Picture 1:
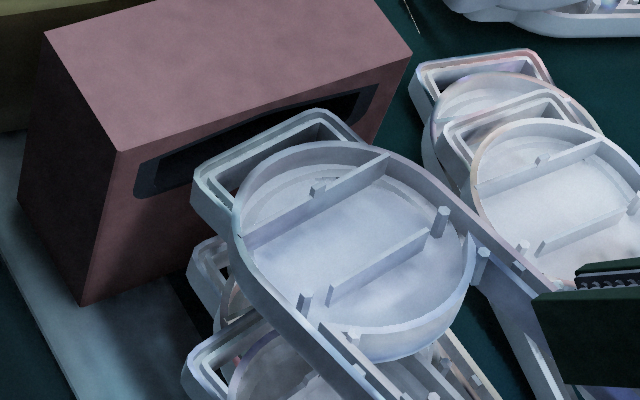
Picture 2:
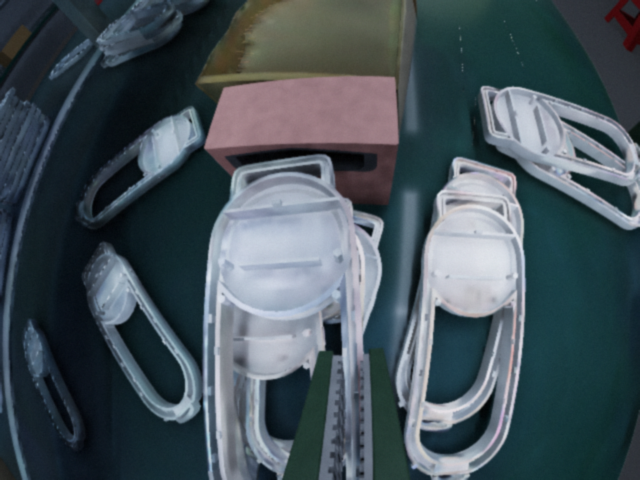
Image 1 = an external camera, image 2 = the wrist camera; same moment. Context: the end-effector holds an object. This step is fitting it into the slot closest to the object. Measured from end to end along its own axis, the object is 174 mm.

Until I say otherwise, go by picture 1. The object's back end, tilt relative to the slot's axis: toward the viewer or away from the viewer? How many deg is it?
2° toward
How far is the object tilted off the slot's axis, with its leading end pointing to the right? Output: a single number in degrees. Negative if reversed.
-11
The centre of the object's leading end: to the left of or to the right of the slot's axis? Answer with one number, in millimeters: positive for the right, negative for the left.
-3.5
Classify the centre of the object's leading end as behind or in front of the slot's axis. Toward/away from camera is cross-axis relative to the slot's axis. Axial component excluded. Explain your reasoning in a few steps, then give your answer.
Picture 1: leading end at (252, 149), slot at (259, 136)
Picture 2: leading end at (283, 165), slot at (298, 160)
Let g be the gap along the axis, d the offset away from picture 1's camera, and s the offset to the right in picture 1
s ≈ -3.5 mm
In picture 1 it looks 1.7 mm out along the axis: 0.9 g + 0.45 d = 1.7
In picture 2 it looks -6.9 mm across the axis (right is positive): 0.74 d + 0.67 s = -6.9
Solving: g = 5.0 mm, d = -6.2 mm
=> In front
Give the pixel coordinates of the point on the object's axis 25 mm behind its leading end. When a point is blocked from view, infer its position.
(313, 208)
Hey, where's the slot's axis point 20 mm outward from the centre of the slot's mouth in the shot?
(296, 192)
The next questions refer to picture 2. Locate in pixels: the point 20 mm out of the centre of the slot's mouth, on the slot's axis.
(293, 196)
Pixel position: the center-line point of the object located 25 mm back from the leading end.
(281, 211)
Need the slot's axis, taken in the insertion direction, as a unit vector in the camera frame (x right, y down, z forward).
[0.09, -0.97, 0.23]
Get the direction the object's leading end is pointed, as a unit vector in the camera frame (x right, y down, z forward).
[-0.03, -0.93, 0.37]
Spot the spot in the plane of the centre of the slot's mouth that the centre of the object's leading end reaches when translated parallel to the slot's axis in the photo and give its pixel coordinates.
(284, 156)
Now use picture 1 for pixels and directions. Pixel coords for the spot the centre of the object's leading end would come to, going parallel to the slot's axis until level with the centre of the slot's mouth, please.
(243, 135)
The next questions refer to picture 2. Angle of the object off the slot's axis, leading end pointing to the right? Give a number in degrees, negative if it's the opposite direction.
-6
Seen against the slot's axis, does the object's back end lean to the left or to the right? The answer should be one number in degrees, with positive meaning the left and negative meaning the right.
-6
